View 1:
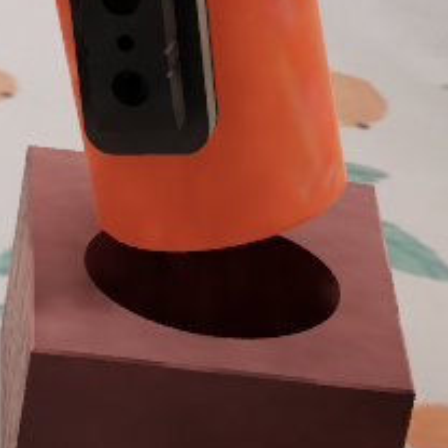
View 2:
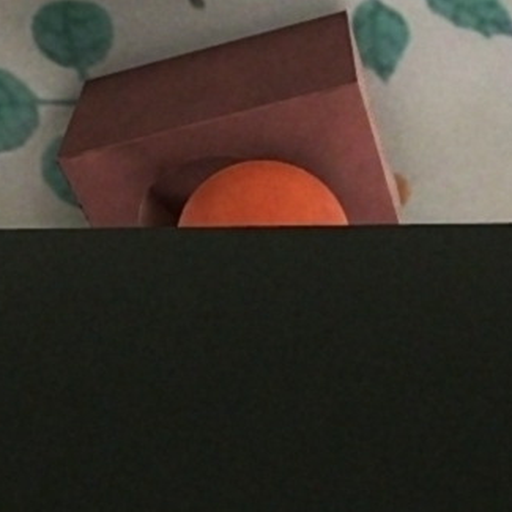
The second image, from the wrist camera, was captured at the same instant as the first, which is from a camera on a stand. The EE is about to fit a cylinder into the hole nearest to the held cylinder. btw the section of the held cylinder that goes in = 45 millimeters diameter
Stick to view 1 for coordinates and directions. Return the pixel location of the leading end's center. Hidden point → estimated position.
(222, 202)

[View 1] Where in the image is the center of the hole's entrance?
(212, 274)

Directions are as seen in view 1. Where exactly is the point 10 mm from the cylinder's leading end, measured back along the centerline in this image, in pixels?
(213, 150)

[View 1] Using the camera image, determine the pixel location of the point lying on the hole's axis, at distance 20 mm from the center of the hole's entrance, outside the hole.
(230, 174)

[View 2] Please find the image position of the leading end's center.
(263, 245)

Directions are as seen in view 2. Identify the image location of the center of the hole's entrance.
(224, 228)

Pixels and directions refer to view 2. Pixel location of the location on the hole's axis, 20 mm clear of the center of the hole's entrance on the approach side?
(220, 281)

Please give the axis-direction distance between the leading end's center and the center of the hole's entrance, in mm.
9

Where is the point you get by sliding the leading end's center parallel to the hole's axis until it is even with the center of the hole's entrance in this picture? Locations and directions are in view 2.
(264, 222)

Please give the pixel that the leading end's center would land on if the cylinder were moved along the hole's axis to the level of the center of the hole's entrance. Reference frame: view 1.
(214, 247)

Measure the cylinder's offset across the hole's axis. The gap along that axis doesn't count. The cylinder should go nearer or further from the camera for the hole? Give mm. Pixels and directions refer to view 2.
Further, 3 mm.

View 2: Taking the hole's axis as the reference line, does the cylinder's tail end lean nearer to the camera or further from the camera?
Nearer

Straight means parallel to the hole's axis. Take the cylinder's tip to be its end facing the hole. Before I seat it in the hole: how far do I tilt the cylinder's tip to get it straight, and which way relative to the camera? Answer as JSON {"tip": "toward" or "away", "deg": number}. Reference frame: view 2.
{"tip": "toward", "deg": 19}

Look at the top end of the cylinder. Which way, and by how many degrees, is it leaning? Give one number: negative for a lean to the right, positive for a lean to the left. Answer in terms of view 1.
+19°

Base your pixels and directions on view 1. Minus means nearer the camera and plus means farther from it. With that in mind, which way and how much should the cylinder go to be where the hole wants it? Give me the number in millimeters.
-11 mm

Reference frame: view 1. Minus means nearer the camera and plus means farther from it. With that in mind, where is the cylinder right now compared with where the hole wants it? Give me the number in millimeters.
+11 mm
